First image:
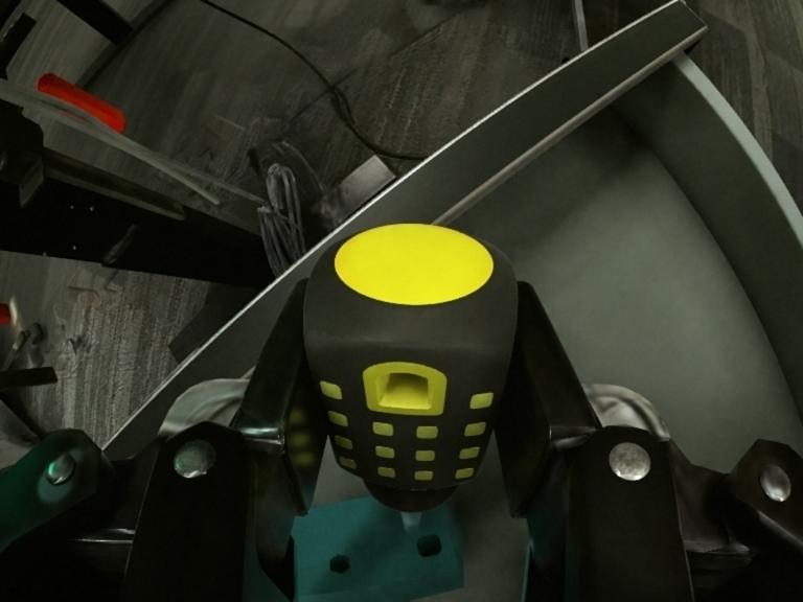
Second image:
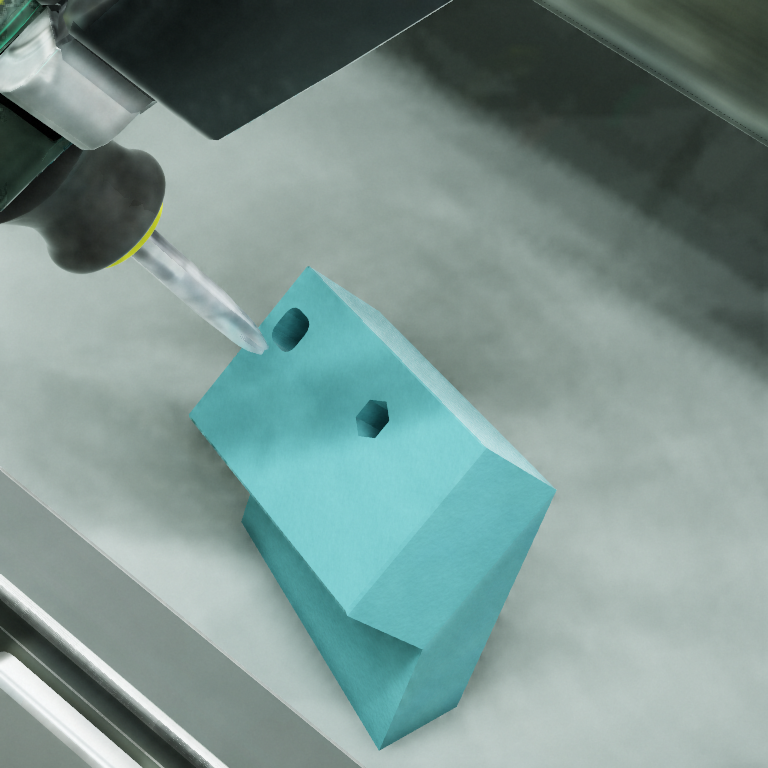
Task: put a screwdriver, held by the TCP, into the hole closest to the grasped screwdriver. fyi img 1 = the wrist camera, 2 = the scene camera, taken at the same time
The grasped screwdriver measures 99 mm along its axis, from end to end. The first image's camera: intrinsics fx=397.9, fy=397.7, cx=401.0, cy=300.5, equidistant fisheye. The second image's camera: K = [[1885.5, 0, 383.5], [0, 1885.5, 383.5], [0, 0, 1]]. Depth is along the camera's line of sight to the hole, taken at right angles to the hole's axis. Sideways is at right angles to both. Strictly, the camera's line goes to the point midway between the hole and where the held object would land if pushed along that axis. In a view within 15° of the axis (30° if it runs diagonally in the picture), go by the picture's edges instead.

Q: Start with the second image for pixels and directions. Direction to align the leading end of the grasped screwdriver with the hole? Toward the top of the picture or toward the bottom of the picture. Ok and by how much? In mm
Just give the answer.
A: up, 5.4 mm
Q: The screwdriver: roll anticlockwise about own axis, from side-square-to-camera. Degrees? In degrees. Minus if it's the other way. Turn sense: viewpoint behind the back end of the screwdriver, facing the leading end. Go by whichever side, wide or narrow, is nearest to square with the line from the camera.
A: -12
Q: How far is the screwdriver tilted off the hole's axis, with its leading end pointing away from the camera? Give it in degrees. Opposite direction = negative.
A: -7
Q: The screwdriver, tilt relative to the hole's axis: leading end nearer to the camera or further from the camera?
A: nearer
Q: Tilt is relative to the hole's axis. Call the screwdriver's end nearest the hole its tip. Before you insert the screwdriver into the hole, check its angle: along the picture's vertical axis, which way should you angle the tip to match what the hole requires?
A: Up
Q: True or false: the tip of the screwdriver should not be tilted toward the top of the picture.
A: False
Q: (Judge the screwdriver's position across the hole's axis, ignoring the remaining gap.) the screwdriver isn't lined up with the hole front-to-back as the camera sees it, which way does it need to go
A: back, away from the camera
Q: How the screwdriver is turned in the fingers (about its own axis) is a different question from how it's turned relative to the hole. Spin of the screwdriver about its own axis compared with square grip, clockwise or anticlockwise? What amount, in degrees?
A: anticlockwise, 5 deg
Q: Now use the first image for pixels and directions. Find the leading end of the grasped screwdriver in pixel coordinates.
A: (410, 528)
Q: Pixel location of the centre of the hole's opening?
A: (429, 545)
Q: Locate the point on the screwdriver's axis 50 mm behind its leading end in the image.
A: (411, 448)
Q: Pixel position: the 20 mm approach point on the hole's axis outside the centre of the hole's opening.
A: (419, 518)
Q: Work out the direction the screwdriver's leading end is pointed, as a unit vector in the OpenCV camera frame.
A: [0.01, 0.80, 0.60]
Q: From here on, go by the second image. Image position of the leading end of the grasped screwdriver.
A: (263, 348)
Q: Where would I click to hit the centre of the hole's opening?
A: (290, 329)
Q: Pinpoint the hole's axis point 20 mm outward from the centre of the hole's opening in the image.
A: (218, 286)
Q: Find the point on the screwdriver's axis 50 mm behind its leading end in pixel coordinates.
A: (73, 180)
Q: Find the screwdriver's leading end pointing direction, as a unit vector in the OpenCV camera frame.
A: [0.58, 0.54, 0.61]
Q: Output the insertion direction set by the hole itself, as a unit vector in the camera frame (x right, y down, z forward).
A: [0.60, 0.36, 0.72]
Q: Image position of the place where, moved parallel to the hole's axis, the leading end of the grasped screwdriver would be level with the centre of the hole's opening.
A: (285, 361)
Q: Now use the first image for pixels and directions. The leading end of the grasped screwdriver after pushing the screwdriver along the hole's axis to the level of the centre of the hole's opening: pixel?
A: (414, 536)
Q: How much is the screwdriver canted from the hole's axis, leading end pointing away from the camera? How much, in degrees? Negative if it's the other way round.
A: +9
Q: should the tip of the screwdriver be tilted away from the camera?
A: no
